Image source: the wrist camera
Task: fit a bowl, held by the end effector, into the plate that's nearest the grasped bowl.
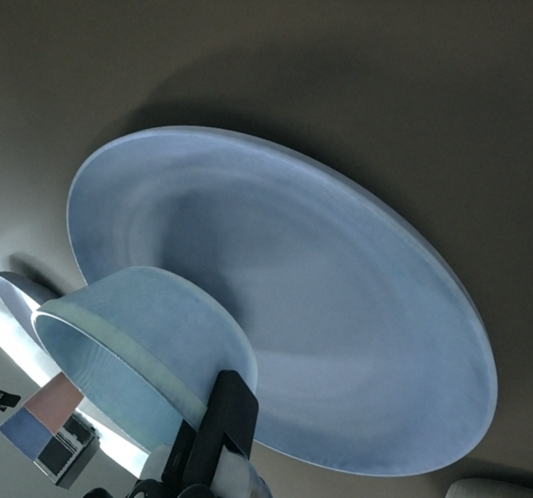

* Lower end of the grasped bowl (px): (183, 328)
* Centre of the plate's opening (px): (213, 336)
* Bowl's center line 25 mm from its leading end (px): (156, 362)
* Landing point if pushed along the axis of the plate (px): (185, 324)
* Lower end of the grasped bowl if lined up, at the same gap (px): (210, 340)
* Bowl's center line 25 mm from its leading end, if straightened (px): (156, 362)

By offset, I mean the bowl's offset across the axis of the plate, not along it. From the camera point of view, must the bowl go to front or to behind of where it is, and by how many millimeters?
To front, 9 mm

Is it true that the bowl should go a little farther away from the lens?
No
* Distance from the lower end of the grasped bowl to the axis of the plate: 19 mm
